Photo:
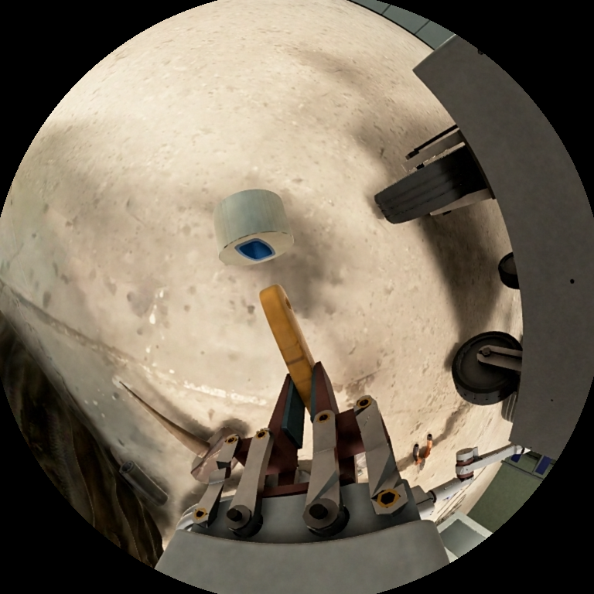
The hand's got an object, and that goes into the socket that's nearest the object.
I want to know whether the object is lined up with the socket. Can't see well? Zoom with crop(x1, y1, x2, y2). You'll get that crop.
crop(170, 170, 420, 420)
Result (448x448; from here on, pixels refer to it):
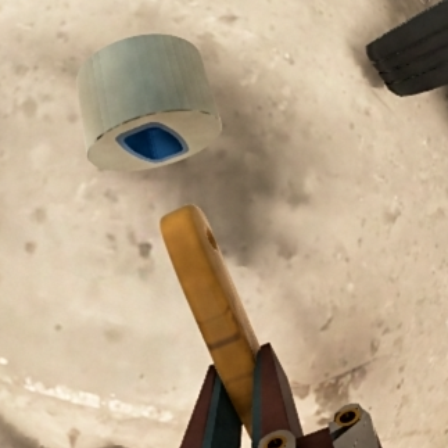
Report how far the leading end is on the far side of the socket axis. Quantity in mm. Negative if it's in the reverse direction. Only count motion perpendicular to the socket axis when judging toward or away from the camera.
-1.7
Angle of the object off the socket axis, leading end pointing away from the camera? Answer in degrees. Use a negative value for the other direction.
+8
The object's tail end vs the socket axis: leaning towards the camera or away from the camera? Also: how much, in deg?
Towards, 8 degrees
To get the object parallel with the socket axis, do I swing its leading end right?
Yes
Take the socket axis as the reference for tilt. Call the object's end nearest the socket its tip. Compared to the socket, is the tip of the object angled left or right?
Left.
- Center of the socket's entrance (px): [155, 145]
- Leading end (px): [180, 211]
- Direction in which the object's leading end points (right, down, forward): [-0.38, -0.89, 0.25]
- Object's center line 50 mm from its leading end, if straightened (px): [210, 324]
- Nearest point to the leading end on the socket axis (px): [172, 214]
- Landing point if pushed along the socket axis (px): [162, 141]
